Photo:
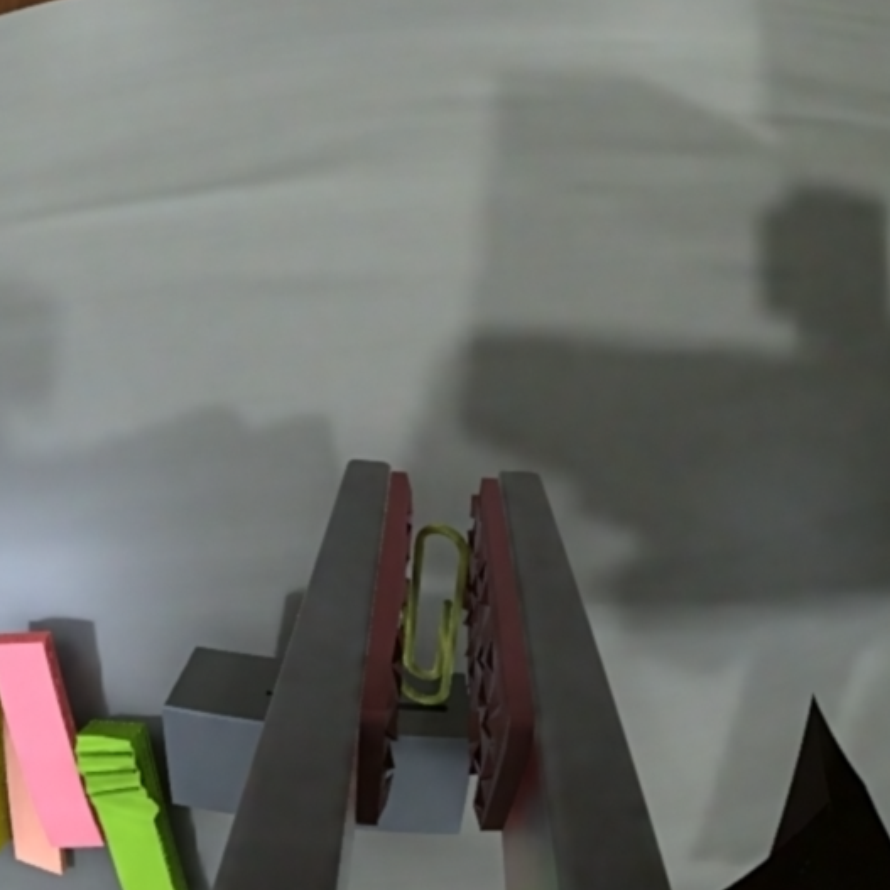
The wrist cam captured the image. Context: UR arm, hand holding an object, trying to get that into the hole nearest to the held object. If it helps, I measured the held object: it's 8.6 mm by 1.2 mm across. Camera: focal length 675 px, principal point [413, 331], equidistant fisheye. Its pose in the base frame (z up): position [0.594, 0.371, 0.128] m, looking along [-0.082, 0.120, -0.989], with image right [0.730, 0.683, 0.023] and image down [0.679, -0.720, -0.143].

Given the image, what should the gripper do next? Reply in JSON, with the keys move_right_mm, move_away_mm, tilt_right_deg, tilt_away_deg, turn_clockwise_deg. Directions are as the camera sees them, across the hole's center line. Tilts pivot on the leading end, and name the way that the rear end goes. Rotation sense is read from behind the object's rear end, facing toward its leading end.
{"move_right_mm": -0.1, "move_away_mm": 1.8, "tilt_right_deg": 0, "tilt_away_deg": 14, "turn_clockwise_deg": -26}
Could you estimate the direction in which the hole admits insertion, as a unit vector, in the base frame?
[0.61, -0.76, -0.22]
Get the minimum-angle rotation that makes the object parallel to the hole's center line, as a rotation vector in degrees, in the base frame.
[-11, -9, -1]
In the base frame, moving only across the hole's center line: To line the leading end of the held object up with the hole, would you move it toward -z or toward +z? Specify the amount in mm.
-z, 1.7 mm
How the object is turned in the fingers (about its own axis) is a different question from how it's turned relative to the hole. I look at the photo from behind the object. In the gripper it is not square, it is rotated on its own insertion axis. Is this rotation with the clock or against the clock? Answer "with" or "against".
with
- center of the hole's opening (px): [417, 707]
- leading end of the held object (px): [419, 700]
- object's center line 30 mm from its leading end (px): [437, 544]
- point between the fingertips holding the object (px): [438, 528]
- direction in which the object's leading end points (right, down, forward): [-0.07, 0.94, 0.32]
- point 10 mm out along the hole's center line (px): [423, 653]
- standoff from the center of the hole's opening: 2.6 mm
